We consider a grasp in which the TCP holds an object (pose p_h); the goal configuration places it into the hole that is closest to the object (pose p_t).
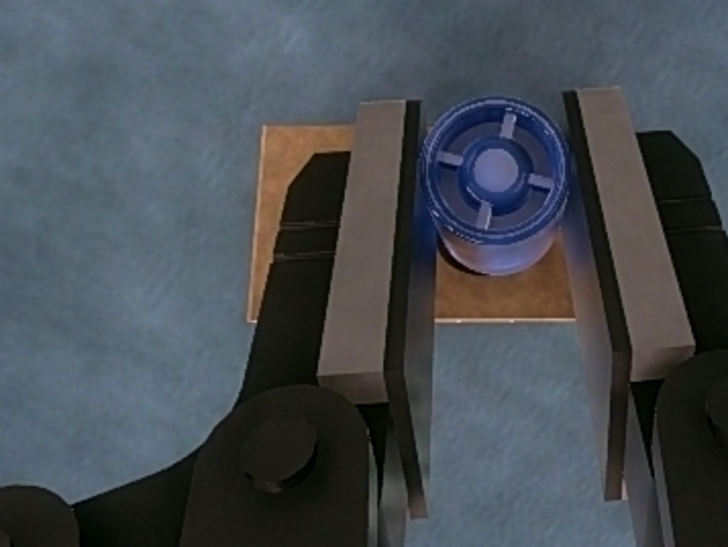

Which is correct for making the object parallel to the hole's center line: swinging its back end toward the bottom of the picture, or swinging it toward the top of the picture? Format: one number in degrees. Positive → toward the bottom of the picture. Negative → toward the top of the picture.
2

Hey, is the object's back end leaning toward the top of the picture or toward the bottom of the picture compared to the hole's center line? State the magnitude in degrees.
up, 2°

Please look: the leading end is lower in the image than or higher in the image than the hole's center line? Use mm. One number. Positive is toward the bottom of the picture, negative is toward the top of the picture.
1.4

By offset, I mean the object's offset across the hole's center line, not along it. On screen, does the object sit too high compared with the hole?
No
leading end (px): [499, 212]
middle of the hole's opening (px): [484, 216]
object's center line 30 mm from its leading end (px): [495, 166]
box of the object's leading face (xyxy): [437, 152, 560, 275]
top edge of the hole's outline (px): [485, 159]
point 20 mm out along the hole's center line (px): [481, 199]

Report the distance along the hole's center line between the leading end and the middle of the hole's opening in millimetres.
Can't tell exactly when looking along the axis: about 12 to 27 mm. A look from the side would help.
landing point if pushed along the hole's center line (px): [499, 226]
